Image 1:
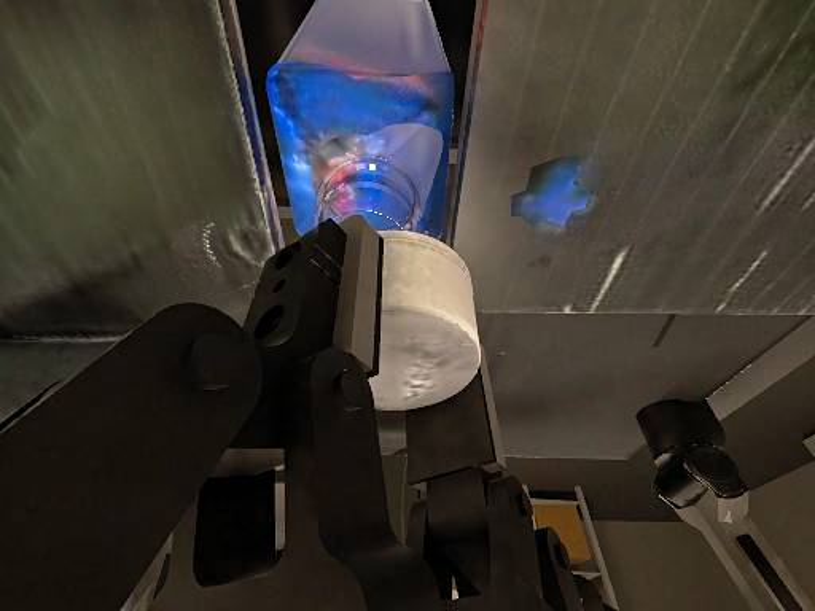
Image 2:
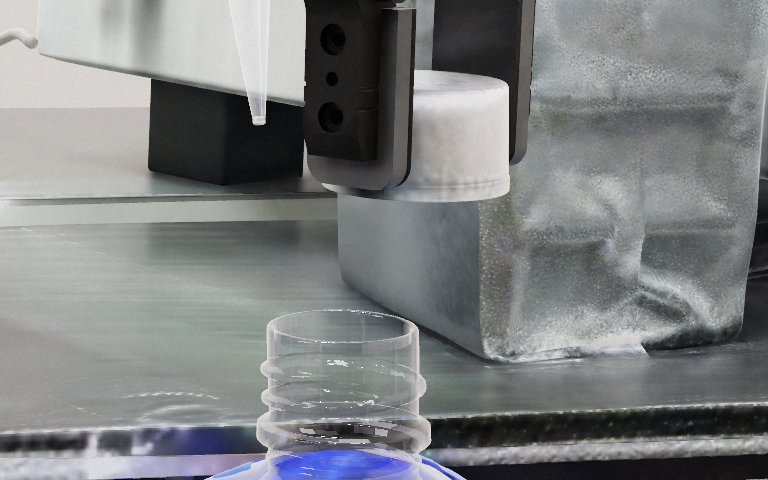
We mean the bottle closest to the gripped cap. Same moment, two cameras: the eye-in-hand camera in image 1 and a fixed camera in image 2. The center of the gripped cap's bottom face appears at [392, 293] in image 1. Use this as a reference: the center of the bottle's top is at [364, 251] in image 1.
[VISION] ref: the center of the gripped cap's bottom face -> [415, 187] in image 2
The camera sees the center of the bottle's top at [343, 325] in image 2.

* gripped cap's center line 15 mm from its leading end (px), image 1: [393, 338]
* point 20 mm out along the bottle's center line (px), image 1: [362, 294]
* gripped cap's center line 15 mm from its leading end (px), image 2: [417, 118]
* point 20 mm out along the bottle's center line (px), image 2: [346, 235]
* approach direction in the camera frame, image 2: [-0.04, 0.98, 0.18]
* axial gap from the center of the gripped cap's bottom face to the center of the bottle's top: 32.2 mm
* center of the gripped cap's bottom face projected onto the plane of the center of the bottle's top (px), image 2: [409, 332]
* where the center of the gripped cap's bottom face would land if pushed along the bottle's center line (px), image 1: [391, 221]

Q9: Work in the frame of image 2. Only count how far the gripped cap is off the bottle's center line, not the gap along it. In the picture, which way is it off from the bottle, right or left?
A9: right

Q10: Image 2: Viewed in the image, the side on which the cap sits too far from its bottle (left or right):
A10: Right

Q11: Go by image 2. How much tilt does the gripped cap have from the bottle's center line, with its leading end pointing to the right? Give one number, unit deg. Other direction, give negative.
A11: 0.5

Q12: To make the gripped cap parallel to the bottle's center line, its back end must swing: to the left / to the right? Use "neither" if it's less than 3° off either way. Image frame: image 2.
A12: neither

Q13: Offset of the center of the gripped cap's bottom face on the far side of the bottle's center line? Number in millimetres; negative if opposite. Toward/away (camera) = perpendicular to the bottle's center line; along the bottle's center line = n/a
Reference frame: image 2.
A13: -4.5

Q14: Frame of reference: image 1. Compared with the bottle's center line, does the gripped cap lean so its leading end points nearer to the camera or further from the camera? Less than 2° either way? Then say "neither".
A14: neither
